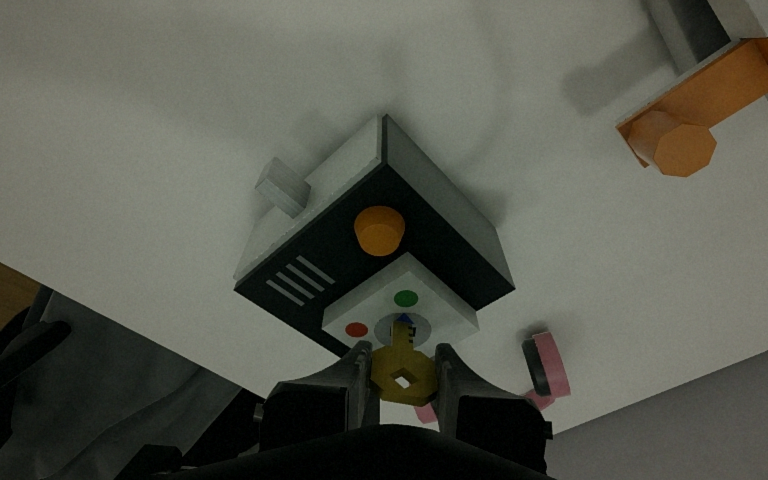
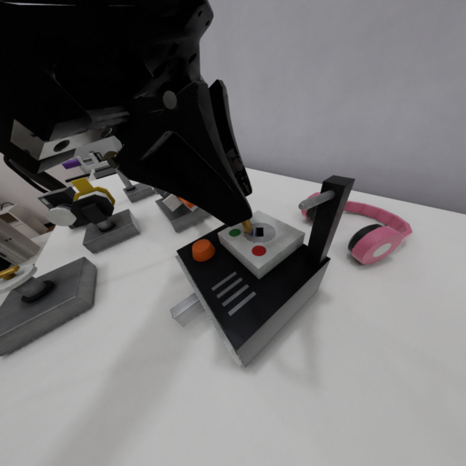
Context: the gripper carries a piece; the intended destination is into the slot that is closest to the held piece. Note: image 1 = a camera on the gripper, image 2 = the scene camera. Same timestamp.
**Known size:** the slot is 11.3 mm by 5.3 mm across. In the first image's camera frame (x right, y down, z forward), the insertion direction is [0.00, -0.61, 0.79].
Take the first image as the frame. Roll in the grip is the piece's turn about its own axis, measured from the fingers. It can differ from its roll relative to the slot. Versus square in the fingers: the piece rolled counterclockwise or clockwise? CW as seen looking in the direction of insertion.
Clockwise

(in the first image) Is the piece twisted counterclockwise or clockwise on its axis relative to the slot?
Clockwise

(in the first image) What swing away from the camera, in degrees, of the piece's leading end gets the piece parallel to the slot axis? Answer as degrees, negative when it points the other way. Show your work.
Leading end at [401, 322]
50 mm back along its center line: [403, 392]
If it were straight, that would be at [405, 414]
The difference has a component of 18.3 px towards the camera
At about 1.36 px/mm, that's 18.3 / 1.36 = 13.5 mm
Its back end leans asin(13.5 / 50) = 16° that way, so its leading end points away from the camera
Answer: -16

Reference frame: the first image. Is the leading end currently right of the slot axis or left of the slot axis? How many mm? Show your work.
Leading end at [401, 322], slot at [402, 331]
Gap along the axis ≈ 1.1 mm
Pushed straight in, it lands at [401, 321]
Its miss has a component of 0.8 px left
Scale that way ≈ 1.94 px/mm
Offset = 0.8 / 1.94 = 0.4 mm
Answer: 0.4 mm left

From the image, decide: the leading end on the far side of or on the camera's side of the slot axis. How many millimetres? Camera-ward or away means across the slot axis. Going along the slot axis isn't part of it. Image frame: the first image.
8.1 mm to the camera's side
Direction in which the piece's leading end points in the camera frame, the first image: [0.02, -0.38, 0.92]
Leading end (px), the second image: [250, 231]
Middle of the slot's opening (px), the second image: [259, 231]
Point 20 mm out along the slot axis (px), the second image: [258, 214]
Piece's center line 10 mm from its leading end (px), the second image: [247, 224]
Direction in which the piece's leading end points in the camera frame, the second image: [0.41, 0.71, 0.57]
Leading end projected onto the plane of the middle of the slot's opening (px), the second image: [250, 232]
